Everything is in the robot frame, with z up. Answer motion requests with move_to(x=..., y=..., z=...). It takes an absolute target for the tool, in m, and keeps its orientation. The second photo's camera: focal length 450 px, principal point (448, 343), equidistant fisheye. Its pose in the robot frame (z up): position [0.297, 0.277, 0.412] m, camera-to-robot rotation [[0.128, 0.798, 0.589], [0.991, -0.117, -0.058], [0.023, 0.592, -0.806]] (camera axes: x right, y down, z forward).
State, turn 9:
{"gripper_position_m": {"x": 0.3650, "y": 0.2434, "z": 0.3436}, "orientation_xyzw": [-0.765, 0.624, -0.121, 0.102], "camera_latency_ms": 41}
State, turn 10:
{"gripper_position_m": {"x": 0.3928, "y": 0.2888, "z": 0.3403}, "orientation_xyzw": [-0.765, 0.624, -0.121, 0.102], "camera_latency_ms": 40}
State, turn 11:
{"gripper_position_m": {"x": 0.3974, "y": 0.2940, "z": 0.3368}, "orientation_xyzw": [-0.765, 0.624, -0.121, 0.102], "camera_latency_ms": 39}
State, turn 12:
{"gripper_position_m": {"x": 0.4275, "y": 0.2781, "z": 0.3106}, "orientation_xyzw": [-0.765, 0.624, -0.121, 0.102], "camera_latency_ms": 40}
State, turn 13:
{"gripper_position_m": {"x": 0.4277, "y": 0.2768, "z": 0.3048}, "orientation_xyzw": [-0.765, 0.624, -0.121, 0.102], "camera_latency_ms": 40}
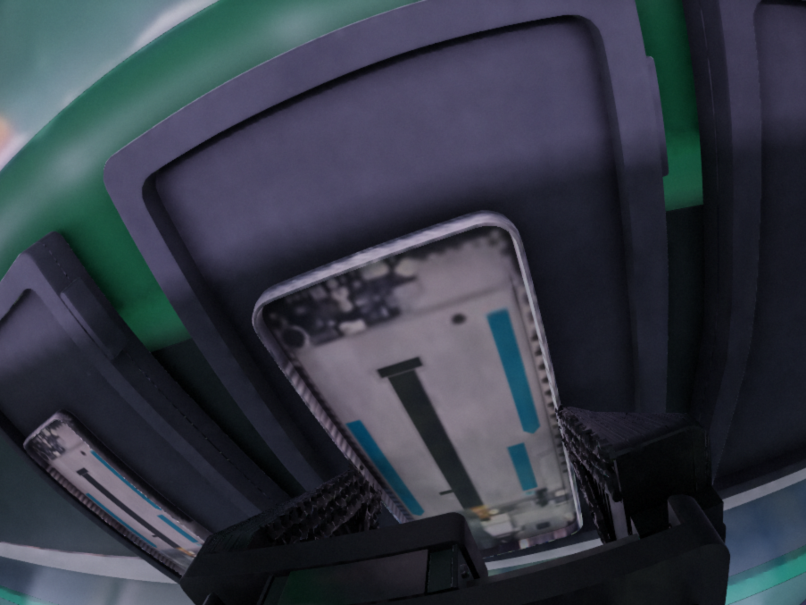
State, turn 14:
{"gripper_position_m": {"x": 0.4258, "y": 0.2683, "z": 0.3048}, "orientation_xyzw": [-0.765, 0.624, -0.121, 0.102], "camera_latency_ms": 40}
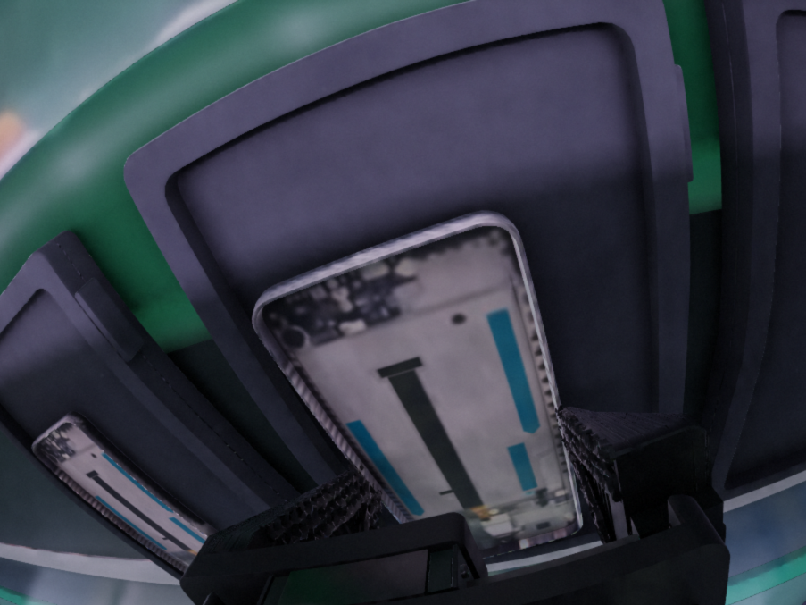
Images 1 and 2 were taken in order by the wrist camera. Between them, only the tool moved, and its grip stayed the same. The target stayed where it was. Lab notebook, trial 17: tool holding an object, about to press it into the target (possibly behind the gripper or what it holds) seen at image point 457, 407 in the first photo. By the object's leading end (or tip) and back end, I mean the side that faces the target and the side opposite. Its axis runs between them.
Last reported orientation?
[-0.765, 0.624, -0.121, 0.102]

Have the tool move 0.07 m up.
move_to(x=0.4258, y=0.2683, z=0.3748)

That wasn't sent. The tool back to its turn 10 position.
move_to(x=0.3928, y=0.2888, z=0.3403)
